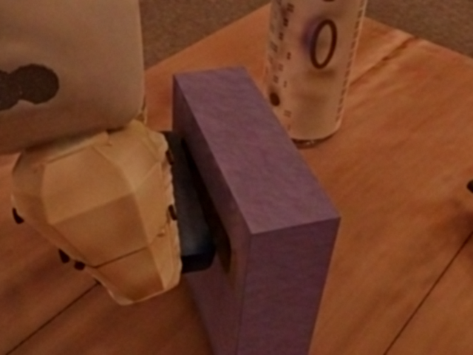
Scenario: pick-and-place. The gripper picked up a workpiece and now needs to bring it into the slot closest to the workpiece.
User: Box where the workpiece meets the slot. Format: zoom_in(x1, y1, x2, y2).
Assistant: zoom_in(80, 110, 310, 340)
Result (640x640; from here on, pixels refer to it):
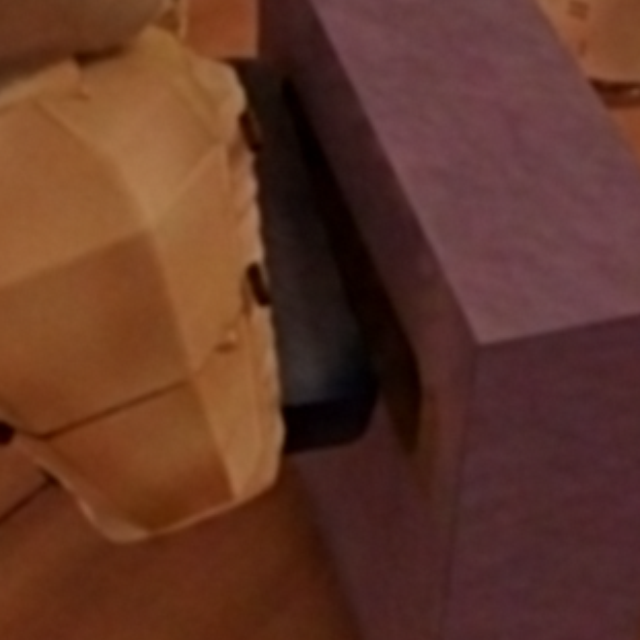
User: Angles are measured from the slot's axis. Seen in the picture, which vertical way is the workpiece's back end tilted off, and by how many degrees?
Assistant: Up, 3°
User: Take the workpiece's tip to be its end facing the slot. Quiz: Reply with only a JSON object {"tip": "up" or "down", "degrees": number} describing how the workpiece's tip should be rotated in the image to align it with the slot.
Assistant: {"tip": "up", "degrees": 3}
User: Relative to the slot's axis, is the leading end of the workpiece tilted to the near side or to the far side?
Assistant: far side
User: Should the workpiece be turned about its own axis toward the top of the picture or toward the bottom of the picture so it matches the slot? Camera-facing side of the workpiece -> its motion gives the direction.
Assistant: up
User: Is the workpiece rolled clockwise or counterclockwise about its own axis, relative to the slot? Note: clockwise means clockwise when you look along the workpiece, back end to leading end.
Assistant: clockwise
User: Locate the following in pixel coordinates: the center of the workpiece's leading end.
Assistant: [320, 237]
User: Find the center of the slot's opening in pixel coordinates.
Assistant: [344, 253]
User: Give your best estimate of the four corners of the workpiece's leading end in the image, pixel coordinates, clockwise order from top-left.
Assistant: [273, 54], [387, 391], [371, 440], [263, 107]
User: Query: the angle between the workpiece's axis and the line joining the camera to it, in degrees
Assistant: 74°
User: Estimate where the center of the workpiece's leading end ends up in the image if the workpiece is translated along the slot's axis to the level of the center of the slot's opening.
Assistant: [337, 234]
